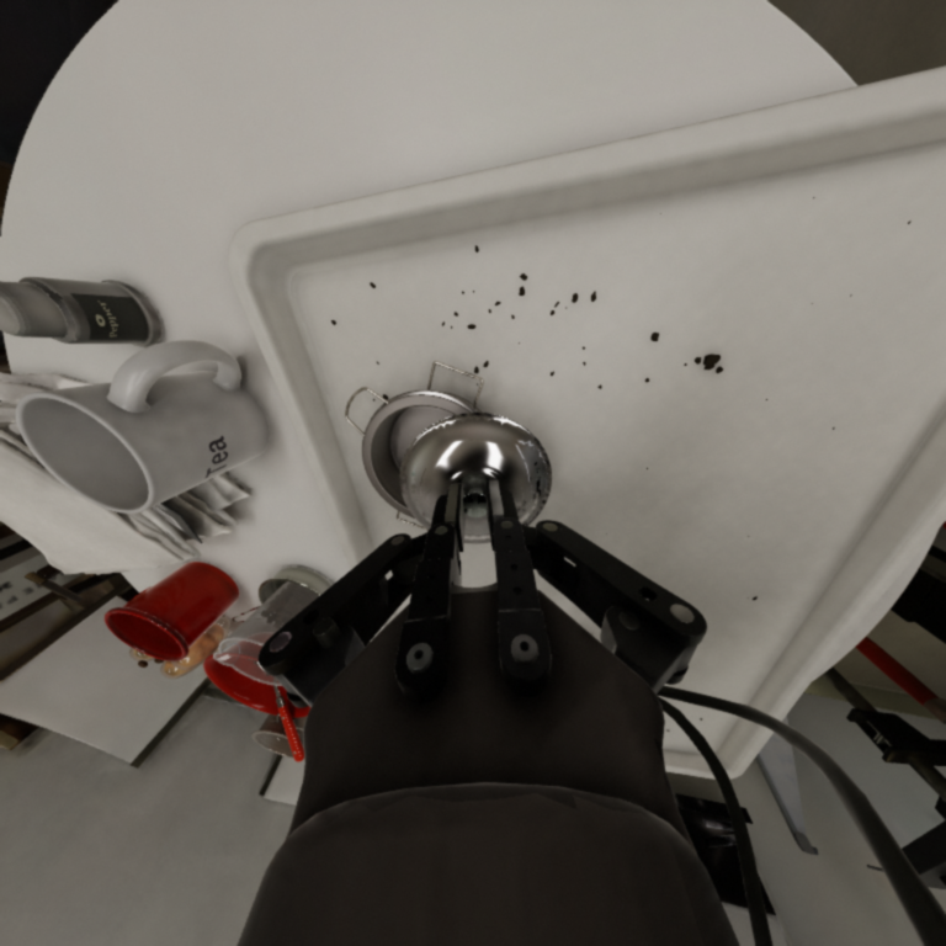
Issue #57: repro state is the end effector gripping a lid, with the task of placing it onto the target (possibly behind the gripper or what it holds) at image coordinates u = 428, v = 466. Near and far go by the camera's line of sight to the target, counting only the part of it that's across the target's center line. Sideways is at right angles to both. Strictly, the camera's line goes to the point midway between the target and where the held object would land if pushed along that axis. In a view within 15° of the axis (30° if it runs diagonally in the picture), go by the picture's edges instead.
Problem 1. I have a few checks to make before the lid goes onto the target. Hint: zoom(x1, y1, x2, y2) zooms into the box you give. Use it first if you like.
zoom(330, 250, 730, 650)
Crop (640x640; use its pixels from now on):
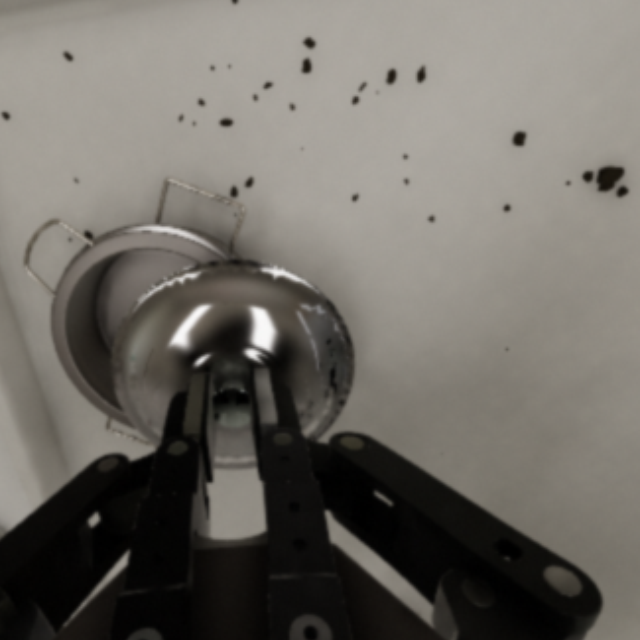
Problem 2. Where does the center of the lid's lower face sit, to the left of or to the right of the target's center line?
Right
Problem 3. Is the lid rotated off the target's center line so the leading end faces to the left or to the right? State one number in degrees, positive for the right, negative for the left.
-8
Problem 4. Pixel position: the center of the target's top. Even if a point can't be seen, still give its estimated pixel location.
(157, 346)
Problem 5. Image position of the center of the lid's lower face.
(232, 377)
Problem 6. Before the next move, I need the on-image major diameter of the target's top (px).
231 px
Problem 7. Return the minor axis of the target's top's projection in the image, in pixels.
196 px
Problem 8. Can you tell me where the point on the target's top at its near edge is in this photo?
(198, 242)
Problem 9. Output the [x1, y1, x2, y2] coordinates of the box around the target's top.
[49, 231, 270, 437]
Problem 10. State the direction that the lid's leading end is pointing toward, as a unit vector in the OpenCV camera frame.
[0.00, -0.48, 0.88]
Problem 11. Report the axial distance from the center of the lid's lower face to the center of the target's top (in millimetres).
15.0 mm
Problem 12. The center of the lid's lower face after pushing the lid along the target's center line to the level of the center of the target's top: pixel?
(237, 360)
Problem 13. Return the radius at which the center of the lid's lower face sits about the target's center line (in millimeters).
35.3 mm
